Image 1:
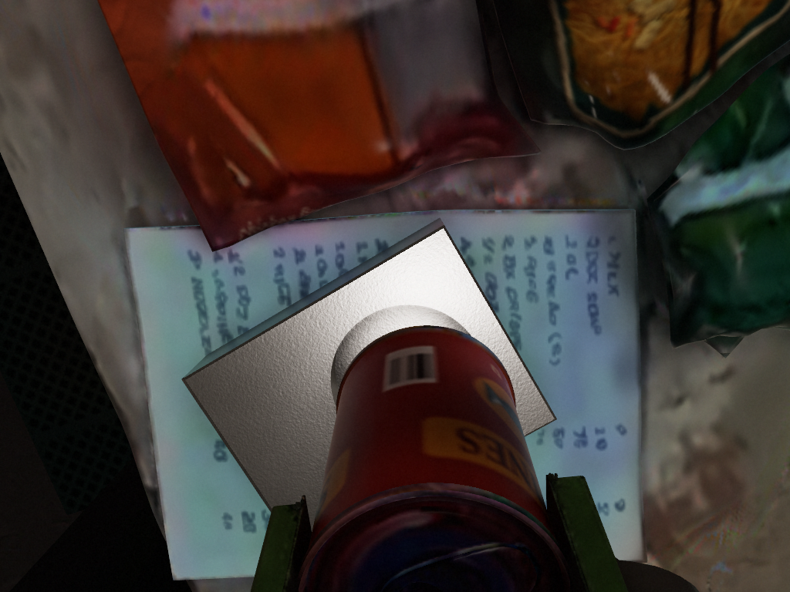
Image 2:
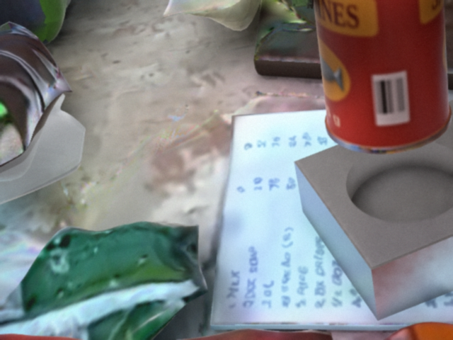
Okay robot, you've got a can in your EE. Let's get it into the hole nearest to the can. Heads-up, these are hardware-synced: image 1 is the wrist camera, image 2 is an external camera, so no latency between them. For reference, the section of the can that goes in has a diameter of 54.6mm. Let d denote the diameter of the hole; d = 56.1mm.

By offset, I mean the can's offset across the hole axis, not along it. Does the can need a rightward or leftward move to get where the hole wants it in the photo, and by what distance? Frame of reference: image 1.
Leftward, 5.6 mm
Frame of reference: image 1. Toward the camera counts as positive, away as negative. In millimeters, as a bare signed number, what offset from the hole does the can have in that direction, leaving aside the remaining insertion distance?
3.3
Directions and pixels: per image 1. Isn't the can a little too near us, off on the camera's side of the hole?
Yes
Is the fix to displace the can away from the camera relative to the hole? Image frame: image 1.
Yes
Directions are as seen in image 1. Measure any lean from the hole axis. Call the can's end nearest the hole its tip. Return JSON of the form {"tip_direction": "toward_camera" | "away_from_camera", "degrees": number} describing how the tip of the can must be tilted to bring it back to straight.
{"tip_direction": "away_from_camera", "degrees": 7.8}
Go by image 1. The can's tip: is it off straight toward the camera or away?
Toward, by 7.8°.
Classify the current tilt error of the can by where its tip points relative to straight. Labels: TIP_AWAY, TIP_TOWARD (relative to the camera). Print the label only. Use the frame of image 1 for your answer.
TIP_TOWARD
